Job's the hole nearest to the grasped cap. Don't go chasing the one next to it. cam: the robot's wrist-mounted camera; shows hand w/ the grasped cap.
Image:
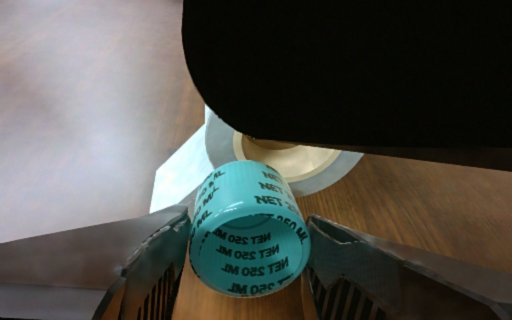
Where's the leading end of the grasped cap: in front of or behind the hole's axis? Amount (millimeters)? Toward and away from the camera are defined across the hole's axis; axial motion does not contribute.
10.5 mm behind
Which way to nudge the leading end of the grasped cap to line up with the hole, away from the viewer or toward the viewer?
toward
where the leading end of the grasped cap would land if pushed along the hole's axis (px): (240, 173)
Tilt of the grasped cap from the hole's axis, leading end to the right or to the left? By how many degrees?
2° left
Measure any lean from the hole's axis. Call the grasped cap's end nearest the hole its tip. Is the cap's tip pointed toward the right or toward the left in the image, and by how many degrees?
Toward the left, 2°
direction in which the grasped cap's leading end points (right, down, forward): [-0.11, -0.46, 0.88]
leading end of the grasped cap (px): (243, 198)
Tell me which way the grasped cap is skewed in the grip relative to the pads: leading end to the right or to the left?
left
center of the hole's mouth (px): (290, 140)
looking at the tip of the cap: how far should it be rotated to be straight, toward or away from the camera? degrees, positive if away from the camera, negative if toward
-12°
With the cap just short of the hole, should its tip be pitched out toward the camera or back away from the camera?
Out toward the camera
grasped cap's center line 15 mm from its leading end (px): (247, 226)
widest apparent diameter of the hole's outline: 101 px
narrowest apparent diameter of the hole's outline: 79 px
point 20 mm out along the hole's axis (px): (303, 178)
